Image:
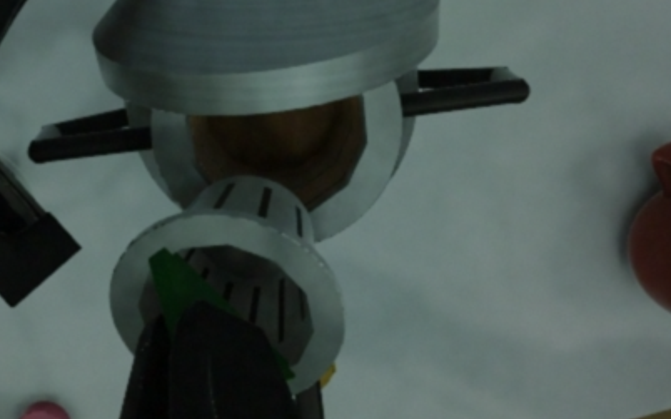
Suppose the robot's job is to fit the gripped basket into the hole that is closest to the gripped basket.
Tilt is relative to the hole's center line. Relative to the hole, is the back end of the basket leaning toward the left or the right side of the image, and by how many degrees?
Toward the left side, 8 degrees
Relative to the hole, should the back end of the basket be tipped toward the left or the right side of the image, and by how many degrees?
Toward the right side, 8 degrees
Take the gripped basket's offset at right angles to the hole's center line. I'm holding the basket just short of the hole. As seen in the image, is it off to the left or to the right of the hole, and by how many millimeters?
To the left, 7 mm
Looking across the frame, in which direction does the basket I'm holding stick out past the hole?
To the left.
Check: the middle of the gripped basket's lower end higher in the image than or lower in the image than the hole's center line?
Lower
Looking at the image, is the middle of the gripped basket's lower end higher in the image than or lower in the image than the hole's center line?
Lower
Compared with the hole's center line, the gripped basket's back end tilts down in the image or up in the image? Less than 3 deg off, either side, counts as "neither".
Down
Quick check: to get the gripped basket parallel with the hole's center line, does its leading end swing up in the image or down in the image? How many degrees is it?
Down, 14 deg
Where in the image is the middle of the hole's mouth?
x=276, y=130
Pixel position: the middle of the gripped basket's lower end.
x=250, y=230
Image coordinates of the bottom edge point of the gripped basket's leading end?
x=252, y=281
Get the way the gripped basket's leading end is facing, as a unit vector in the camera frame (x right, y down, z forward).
[0.15, -0.48, 0.86]
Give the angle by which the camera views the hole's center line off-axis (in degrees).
10 deg
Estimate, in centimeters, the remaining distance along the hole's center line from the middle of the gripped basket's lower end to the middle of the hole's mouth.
Unclear from nearly end-on: probably 0 to 0.9 cm. A side view would help.
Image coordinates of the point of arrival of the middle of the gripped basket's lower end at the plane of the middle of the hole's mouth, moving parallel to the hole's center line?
x=250, y=224
